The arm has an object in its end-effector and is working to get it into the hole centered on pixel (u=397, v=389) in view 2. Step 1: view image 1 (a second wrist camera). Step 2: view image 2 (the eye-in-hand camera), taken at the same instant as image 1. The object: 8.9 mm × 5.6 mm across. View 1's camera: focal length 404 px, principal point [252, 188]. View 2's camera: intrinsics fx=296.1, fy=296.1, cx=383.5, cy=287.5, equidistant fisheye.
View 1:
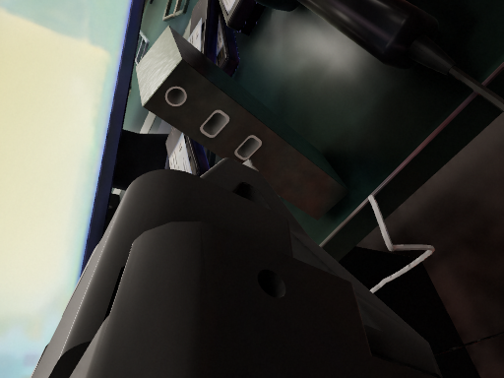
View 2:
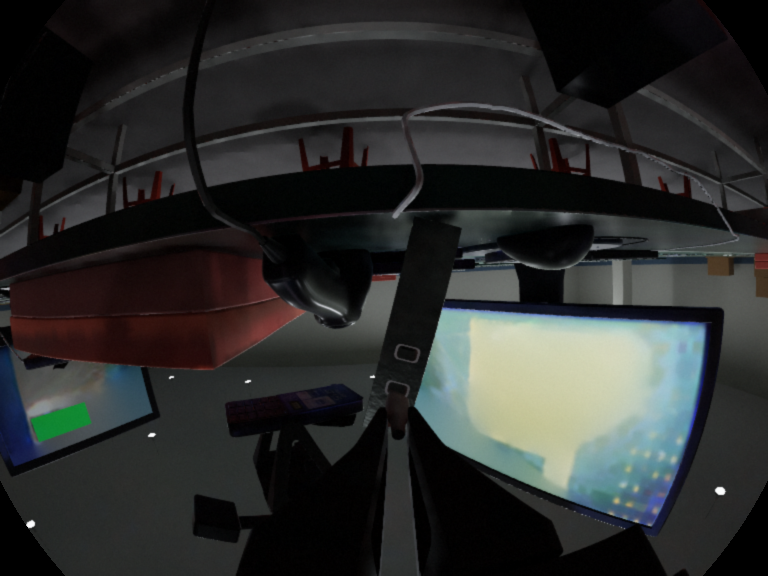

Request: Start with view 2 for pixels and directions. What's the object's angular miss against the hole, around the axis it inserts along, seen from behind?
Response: 9 degrees clockwise
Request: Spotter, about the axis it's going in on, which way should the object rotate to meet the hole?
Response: Counterclockwise
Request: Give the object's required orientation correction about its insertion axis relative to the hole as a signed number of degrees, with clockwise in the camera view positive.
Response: -9°
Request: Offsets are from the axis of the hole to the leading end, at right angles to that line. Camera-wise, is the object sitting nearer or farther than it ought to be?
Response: nearer
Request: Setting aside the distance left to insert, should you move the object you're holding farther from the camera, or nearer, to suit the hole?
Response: Farther
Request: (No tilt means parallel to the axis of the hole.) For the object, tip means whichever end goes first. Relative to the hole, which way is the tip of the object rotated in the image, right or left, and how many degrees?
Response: Left, 5 degrees
